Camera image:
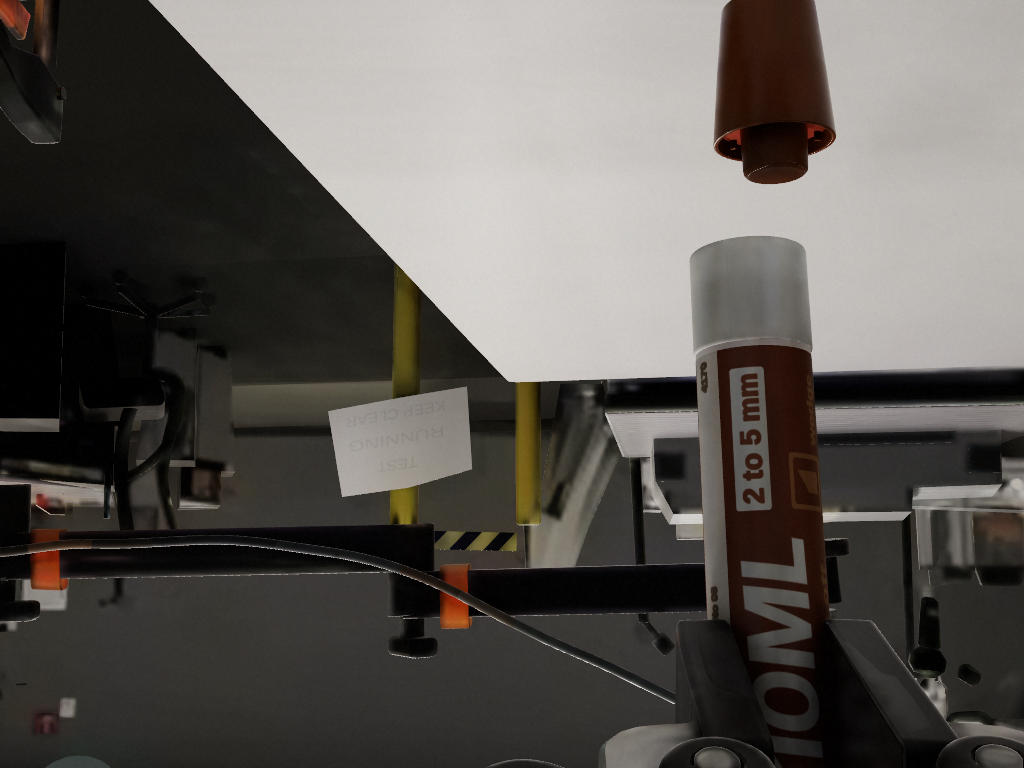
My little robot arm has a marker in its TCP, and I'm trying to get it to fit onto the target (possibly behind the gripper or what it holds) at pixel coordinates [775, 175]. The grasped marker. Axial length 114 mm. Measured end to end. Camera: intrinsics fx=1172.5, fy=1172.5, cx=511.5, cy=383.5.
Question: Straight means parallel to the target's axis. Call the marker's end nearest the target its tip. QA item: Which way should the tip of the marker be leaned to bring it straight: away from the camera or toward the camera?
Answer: The tip should be leaned 5° toward the camera.

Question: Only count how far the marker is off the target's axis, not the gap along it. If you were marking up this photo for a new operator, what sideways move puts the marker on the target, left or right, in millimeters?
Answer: Right, 4.9 mm

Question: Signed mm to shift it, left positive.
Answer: -4.9 mm

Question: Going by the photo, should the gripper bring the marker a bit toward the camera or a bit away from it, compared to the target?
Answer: A bit away from the camera, 1.8 mm.

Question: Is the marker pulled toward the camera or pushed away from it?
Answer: pulled
